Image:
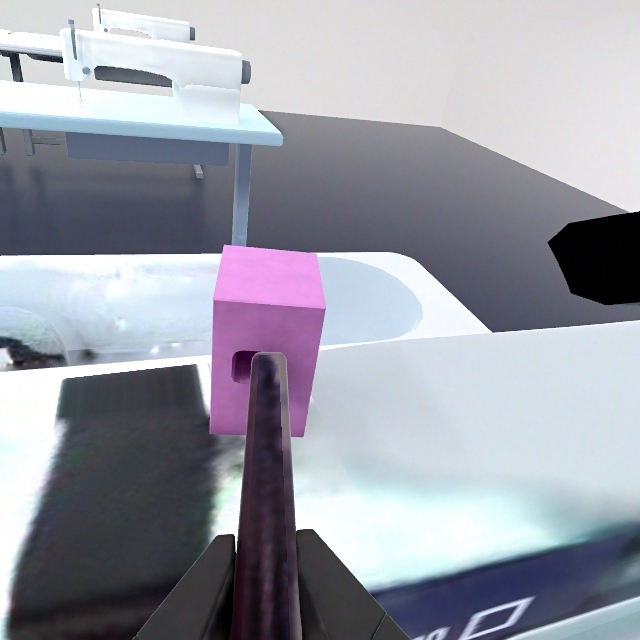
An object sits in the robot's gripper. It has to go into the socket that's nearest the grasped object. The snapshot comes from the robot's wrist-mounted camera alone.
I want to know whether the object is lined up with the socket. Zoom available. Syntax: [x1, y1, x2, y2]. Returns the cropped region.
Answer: [180, 260, 390, 470]
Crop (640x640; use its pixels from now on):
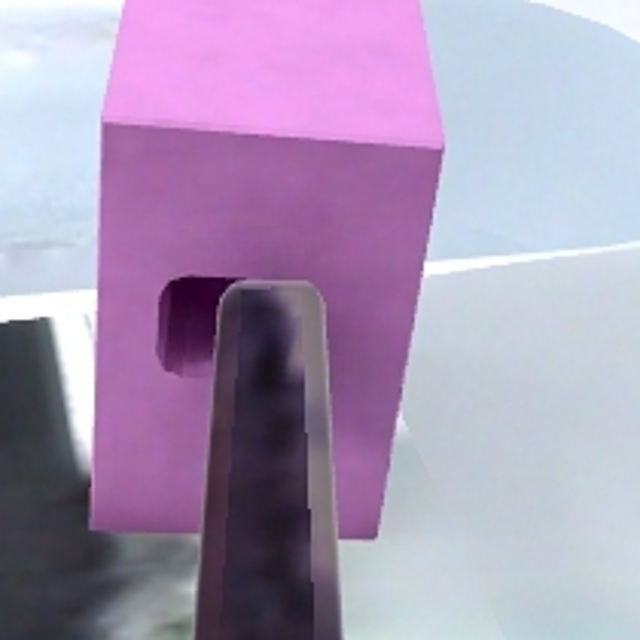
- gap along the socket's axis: 7.0 mm
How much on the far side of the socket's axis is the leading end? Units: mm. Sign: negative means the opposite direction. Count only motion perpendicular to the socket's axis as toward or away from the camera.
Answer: -8.7
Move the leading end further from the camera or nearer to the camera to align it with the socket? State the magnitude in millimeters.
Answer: 8.7 mm further
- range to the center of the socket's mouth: 16.7 cm
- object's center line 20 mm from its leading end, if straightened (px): [271, 437]
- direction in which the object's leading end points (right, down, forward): [-0.07, -0.68, 0.73]
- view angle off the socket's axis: 39 degrees
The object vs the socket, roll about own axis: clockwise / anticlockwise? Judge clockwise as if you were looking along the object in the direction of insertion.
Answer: anticlockwise
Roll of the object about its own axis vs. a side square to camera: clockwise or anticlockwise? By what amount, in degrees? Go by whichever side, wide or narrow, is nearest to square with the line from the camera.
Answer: 1 degree anticlockwise
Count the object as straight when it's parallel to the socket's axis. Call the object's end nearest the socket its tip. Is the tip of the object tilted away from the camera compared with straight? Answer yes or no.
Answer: no
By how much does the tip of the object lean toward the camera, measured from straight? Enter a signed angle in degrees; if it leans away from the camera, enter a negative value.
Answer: 10°
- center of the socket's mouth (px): [226, 329]
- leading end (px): [272, 307]
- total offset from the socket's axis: 10.0 mm
